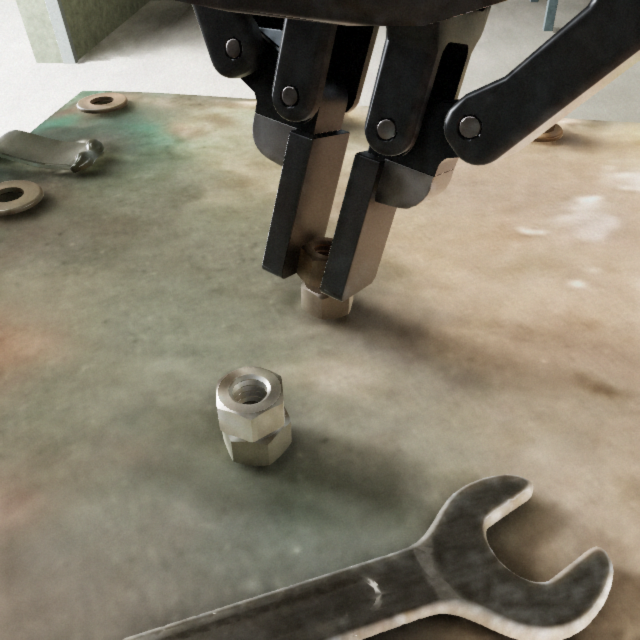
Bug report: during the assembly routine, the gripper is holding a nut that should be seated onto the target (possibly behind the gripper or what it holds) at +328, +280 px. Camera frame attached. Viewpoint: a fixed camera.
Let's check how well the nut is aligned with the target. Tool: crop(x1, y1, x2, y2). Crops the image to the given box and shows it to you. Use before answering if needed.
crop(260, 210, 370, 320)
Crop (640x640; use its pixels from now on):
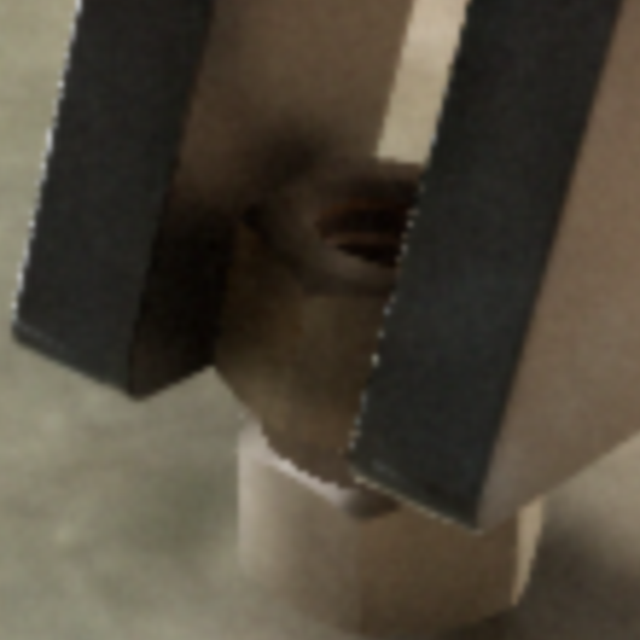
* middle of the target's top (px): (396, 409)
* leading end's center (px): (366, 384)
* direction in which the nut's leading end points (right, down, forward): [-0.17, 0.82, 0.54]
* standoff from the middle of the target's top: 3.7 mm
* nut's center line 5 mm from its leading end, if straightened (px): (367, 299)
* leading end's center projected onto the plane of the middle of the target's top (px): (365, 445)
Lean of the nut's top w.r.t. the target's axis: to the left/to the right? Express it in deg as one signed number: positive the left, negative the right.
-9.1
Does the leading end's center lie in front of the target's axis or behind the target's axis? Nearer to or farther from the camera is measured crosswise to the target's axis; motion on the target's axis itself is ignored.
in front
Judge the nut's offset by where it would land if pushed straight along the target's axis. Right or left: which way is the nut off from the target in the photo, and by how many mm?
Left, 1.5 mm
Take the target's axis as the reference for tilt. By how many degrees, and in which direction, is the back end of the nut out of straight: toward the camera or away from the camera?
7.3°, away from the camera
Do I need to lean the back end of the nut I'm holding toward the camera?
Yes.
